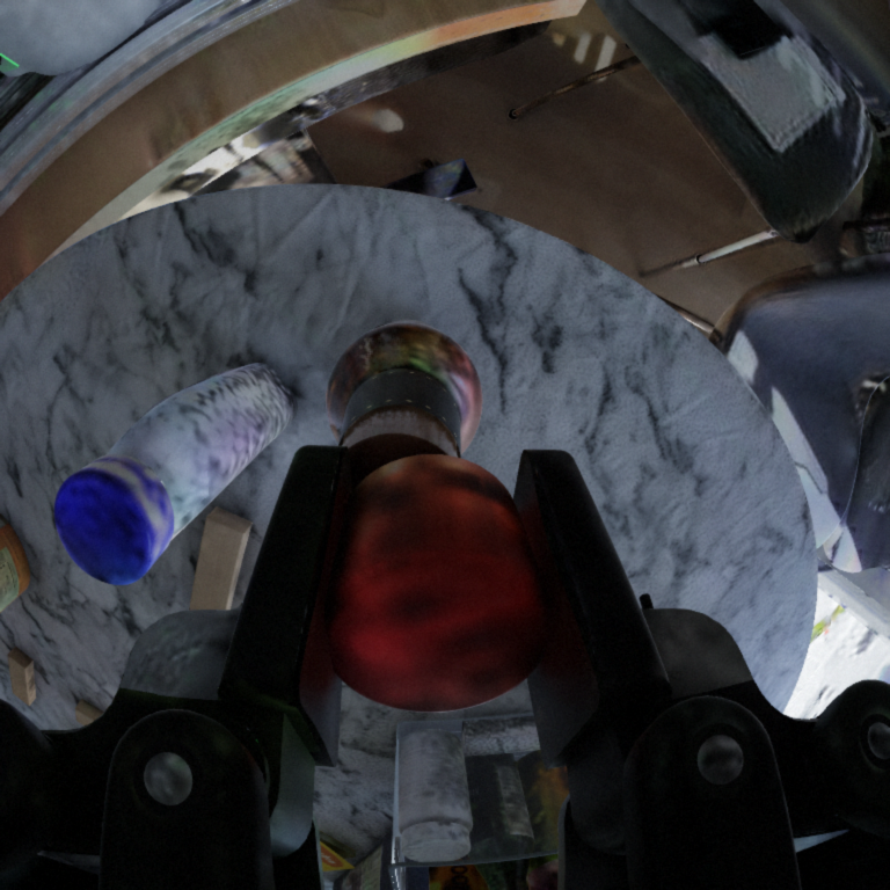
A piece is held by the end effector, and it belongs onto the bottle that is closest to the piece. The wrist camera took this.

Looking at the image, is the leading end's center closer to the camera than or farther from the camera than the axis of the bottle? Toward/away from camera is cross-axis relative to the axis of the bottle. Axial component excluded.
farther

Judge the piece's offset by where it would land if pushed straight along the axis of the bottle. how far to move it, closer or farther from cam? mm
closer, 3.7 mm

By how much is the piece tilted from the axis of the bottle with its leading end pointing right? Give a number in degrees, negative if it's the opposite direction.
-0.5

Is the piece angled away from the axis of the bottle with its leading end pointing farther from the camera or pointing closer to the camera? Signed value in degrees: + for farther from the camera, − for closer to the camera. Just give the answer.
-6.1

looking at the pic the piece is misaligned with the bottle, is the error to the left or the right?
to the right

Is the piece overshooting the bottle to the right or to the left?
right
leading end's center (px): x=429, y=537
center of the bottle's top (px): x=395, y=505
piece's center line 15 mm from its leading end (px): x=435, y=610
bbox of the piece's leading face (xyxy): [338, 453, 518, 605]
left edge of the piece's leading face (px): x=338, y=537
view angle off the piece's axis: 34.0°
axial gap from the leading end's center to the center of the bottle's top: 3.1 mm
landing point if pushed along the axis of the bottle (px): x=428, y=527
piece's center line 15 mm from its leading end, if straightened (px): x=434, y=599
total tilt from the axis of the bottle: 6.1°
